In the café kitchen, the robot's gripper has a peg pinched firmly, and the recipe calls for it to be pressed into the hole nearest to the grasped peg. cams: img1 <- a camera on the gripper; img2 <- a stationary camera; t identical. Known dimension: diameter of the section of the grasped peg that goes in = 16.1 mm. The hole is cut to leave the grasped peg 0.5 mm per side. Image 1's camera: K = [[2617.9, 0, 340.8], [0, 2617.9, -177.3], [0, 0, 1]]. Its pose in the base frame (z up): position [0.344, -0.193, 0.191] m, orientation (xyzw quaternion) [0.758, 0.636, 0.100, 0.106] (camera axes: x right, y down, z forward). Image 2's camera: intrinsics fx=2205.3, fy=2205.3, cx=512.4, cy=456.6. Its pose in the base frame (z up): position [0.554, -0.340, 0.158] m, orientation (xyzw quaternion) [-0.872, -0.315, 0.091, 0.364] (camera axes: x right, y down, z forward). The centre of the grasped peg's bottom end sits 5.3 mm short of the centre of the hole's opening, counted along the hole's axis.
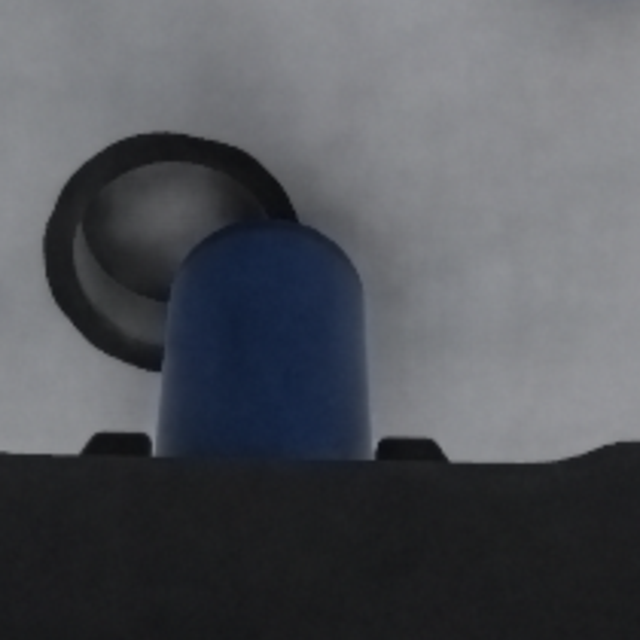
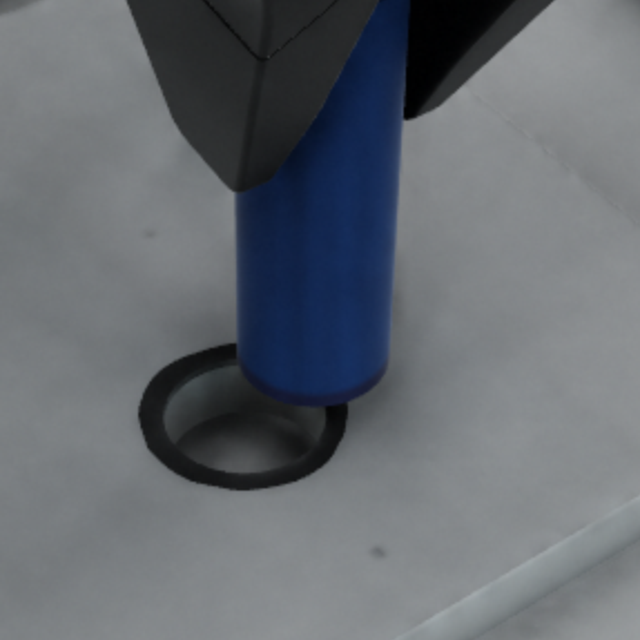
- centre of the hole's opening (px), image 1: [175, 255]
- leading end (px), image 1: [267, 304]
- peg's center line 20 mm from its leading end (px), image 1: [264, 431]
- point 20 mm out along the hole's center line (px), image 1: [163, 372]
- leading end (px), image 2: [313, 356]
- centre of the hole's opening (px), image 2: [245, 414]
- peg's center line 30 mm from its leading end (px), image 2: [317, 131]
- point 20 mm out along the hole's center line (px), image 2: [241, 272]
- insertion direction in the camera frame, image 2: [-0.07, 0.69, 0.72]
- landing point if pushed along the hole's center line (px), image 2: [313, 392]
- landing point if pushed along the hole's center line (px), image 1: [267, 274]

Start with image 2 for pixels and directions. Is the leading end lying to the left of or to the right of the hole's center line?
right

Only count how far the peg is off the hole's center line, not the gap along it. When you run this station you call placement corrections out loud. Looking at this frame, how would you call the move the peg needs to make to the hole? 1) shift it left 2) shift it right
1

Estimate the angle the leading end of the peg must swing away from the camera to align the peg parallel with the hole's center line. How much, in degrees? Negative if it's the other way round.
-1

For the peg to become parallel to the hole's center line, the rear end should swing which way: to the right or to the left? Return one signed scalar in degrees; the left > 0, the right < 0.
0
